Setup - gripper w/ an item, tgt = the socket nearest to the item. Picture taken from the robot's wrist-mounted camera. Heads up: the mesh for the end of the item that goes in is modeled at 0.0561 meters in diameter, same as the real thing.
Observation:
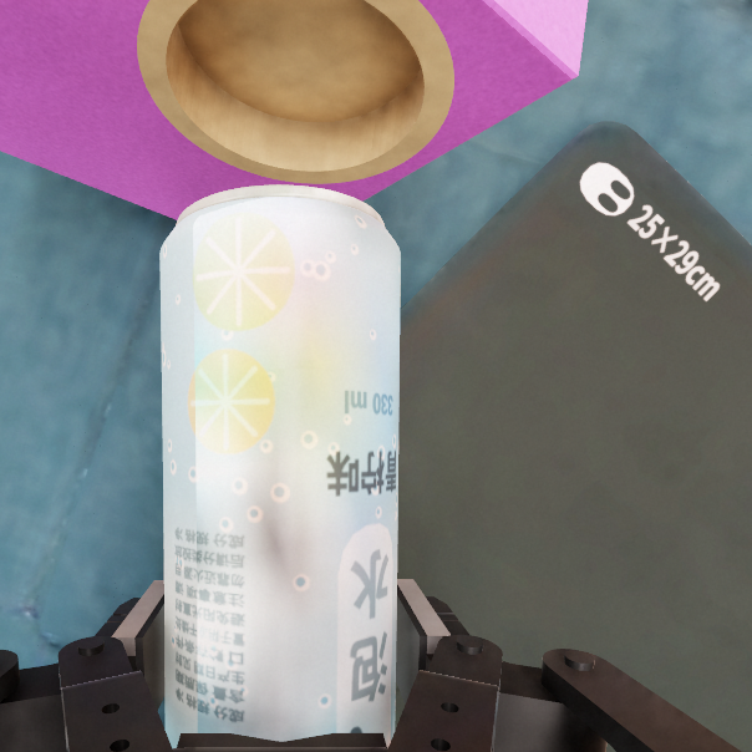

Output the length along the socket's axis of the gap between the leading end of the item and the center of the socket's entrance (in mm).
34.4
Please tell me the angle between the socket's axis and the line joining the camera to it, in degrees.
54
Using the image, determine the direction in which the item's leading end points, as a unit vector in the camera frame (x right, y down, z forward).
[0.01, -1.00, -0.06]
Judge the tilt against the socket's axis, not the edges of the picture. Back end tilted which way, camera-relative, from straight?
Away from the camera.
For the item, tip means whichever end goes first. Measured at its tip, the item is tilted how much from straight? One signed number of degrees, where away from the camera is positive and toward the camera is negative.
-4°
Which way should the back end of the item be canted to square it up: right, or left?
It should be canted left.
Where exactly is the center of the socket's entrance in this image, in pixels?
(294,96)
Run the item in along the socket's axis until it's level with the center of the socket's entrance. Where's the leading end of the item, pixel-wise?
(299,88)
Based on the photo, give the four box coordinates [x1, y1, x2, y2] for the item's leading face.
[175, 182, 385, 265]
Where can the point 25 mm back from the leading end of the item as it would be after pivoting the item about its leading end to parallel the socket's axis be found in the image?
(265,336)
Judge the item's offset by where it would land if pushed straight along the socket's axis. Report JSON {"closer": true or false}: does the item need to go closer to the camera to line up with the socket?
{"closer": false}
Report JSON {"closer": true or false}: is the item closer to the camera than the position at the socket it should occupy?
{"closer": true}
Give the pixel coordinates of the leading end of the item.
(280,231)
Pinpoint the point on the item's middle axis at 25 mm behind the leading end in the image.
(279,339)
